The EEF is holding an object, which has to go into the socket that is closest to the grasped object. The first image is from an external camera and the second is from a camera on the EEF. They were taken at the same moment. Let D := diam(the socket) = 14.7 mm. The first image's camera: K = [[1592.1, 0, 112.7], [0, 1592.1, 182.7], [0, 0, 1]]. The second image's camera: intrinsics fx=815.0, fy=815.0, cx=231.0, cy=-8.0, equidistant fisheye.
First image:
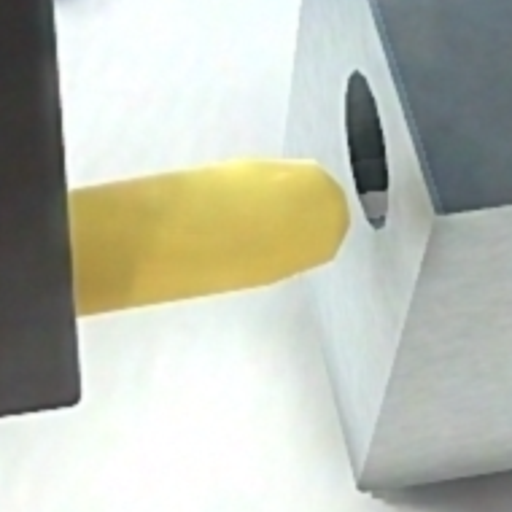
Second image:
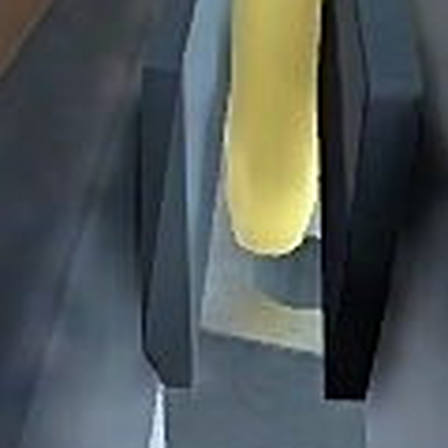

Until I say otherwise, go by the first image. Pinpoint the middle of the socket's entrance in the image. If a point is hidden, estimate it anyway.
(366, 150)

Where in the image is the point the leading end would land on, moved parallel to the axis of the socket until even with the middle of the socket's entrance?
(379, 202)

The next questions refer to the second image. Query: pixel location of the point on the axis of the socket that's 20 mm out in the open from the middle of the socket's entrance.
(316, 153)

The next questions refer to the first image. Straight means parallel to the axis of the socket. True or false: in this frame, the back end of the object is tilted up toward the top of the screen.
False

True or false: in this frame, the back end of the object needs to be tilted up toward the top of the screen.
True

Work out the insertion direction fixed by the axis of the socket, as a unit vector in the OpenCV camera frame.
[0.99, -0.14, 0.07]

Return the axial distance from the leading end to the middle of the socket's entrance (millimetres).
3 mm

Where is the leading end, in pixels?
(344, 207)

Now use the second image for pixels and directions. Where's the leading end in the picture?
(268, 244)

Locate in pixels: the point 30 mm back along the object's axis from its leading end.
(277, 46)

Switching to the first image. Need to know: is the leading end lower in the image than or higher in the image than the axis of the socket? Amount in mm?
Lower, 5 mm

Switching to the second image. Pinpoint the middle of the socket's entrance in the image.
(304, 270)

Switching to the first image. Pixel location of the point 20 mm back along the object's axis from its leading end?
(121, 246)

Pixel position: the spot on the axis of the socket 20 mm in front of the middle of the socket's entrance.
(146, 181)

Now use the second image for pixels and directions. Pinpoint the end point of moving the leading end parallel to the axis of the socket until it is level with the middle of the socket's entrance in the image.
(267, 261)

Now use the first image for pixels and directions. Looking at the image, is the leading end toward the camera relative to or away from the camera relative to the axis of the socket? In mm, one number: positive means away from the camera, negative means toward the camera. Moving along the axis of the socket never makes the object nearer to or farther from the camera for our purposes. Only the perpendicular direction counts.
-2

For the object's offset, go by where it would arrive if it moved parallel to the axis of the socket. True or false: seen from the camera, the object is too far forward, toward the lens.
True

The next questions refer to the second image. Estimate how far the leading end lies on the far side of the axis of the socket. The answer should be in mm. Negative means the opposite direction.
+1

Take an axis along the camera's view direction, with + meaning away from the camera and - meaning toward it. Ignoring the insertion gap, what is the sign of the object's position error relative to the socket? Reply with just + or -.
+
